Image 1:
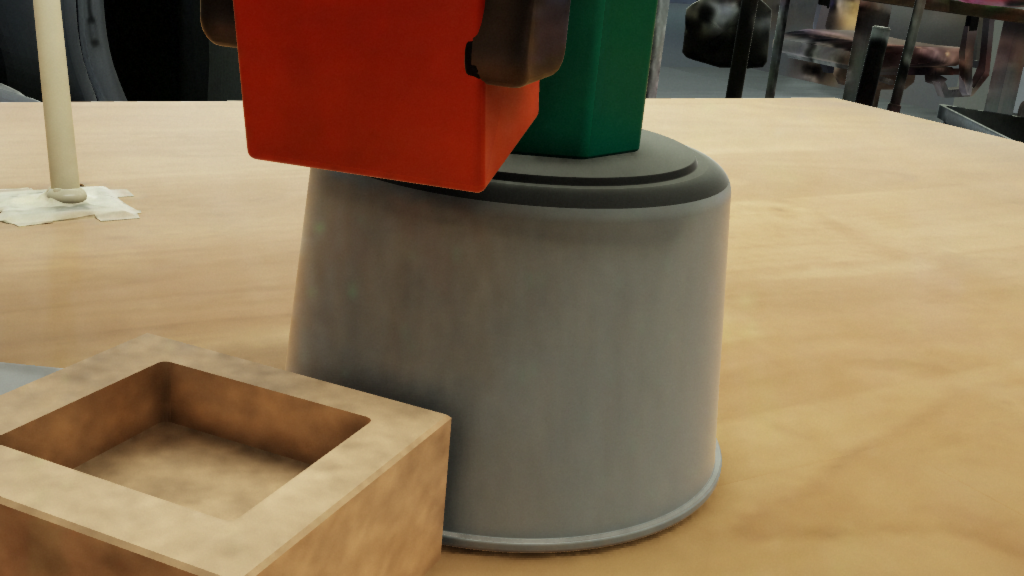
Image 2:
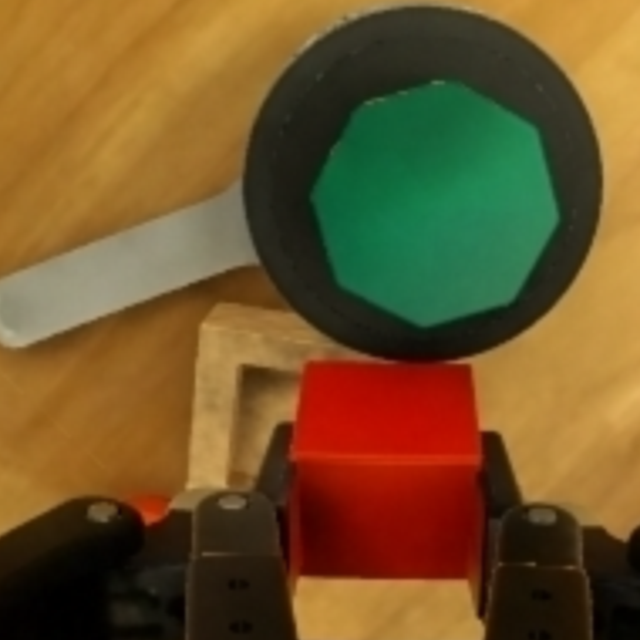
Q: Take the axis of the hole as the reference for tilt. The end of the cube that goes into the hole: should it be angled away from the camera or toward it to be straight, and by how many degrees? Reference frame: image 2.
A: Away from the camera, 13°

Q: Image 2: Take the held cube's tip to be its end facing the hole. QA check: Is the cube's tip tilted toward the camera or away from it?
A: The tip is tilted 13° toward the camera.

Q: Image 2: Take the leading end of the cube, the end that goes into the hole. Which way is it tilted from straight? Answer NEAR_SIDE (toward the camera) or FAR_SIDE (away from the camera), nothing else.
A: NEAR_SIDE

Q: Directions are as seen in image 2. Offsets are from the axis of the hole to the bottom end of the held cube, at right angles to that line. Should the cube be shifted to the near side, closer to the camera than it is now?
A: No

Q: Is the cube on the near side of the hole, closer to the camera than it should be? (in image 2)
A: Yes

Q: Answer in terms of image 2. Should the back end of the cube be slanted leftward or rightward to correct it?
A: It should be slanted leftward.

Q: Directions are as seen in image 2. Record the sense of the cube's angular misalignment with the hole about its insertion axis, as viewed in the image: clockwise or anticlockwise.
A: anticlockwise

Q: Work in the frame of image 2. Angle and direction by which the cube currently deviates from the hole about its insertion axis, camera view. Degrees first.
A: 8° counterclockwise

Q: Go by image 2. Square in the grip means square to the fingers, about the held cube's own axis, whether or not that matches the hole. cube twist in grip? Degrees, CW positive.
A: -2°

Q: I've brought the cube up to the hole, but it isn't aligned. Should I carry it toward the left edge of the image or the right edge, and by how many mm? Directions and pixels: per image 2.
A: The left edge, 18 mm

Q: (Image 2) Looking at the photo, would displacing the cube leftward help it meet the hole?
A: Yes

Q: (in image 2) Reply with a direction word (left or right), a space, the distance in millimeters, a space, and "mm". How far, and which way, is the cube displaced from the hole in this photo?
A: right 18 mm
